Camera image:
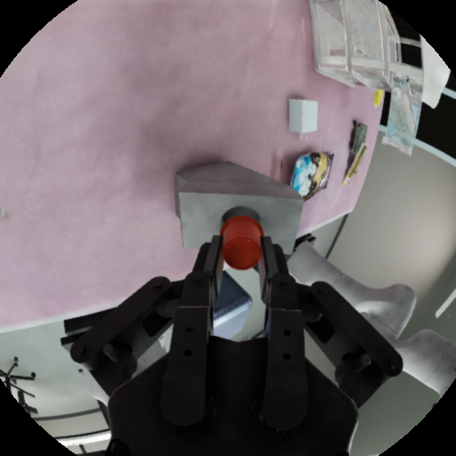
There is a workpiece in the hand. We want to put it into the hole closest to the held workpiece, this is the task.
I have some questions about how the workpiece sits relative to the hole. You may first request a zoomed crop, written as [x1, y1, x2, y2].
[190, 160, 290, 260]
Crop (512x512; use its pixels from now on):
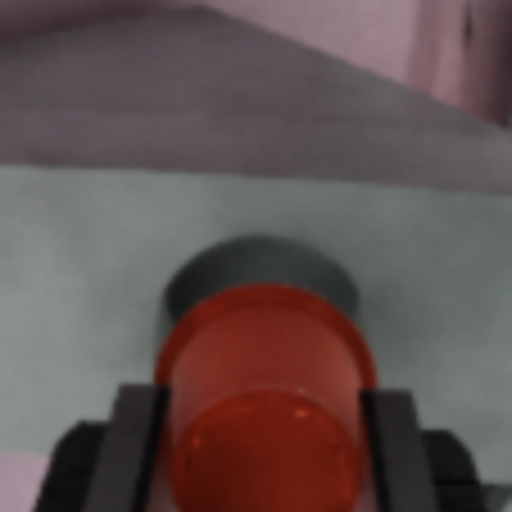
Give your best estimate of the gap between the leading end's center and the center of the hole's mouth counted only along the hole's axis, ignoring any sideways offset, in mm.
15.9
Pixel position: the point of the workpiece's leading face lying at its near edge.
(265, 281)
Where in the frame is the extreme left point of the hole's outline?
(154, 336)
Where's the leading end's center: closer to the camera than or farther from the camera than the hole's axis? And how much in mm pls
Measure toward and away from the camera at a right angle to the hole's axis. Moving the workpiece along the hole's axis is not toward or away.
0.3 mm farther
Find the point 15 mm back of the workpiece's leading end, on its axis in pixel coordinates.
(265, 434)
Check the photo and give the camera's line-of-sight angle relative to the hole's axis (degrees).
27
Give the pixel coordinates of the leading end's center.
(265, 391)
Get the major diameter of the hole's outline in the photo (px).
215
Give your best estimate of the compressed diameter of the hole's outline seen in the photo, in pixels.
192
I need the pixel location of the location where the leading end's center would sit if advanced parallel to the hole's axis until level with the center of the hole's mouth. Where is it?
(265, 338)
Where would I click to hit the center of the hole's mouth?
(261, 336)
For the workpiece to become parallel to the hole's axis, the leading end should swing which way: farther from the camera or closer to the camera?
closer
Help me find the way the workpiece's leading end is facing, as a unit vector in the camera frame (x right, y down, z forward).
[0.07, -0.31, 0.95]
